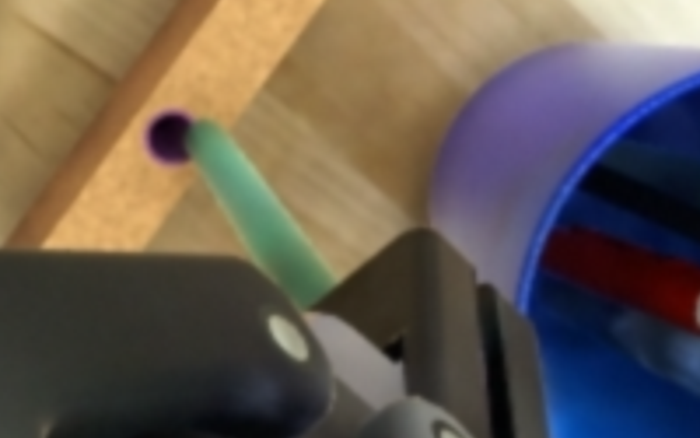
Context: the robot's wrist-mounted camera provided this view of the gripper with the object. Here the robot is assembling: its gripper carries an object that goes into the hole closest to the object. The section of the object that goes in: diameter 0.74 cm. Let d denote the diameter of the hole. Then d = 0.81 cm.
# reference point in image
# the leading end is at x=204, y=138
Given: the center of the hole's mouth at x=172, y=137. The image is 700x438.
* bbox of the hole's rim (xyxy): [149, 114, 195, 160]
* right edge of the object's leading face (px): x=225, y=137
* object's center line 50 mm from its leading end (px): x=246, y=199
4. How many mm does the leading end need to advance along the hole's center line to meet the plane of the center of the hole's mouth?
Hard to tell when looking along the axis: about 0 to 25 mm. A side view would help.
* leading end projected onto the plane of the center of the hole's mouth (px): x=202, y=135
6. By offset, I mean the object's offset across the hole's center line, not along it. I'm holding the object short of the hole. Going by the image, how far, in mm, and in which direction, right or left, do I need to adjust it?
5.3 mm, left
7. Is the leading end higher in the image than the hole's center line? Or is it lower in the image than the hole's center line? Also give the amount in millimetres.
higher, 0.2 mm
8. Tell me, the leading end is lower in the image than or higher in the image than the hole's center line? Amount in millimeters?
higher, 0.2 mm
